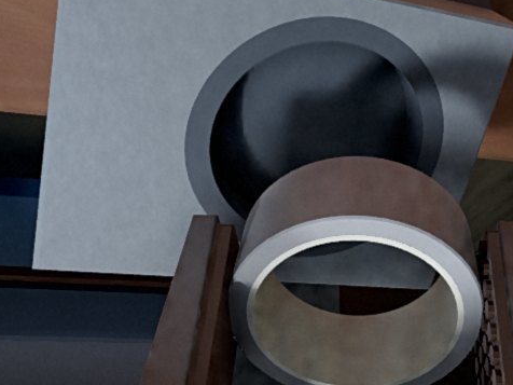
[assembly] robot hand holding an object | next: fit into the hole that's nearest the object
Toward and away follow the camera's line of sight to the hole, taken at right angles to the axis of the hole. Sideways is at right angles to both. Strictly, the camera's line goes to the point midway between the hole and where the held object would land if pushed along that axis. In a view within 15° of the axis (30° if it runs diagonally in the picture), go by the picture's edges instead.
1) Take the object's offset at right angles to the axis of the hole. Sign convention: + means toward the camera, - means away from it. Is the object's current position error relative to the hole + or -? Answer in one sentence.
The error is -.
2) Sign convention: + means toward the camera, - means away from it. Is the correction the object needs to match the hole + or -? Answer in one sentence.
The correction is +.
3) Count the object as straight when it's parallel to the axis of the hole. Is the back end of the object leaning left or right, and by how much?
Left, 18°
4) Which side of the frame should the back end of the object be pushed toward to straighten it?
Right
